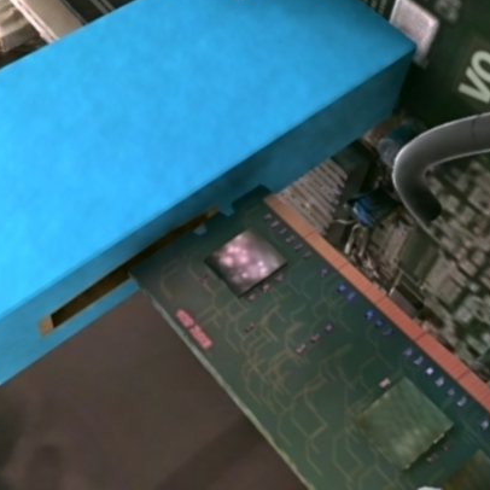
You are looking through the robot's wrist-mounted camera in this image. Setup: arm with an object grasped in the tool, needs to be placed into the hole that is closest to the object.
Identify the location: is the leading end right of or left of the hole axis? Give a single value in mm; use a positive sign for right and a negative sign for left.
13.4
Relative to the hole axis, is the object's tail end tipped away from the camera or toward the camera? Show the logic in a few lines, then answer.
If it were straight, the object would be seen about 68° from end-on
It's seen about 61° from end-on
Its tail end leans 68 - 61 = 7° toward the camera, so its leading end points away from the camera
Answer: Toward
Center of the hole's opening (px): (133, 266)
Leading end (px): (197, 226)
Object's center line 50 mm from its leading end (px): (407, 444)
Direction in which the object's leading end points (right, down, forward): [-0.60, -0.58, 0.56]
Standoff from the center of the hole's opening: 2.0 mm
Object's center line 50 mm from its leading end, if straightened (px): (403, 453)
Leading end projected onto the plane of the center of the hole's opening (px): (190, 219)
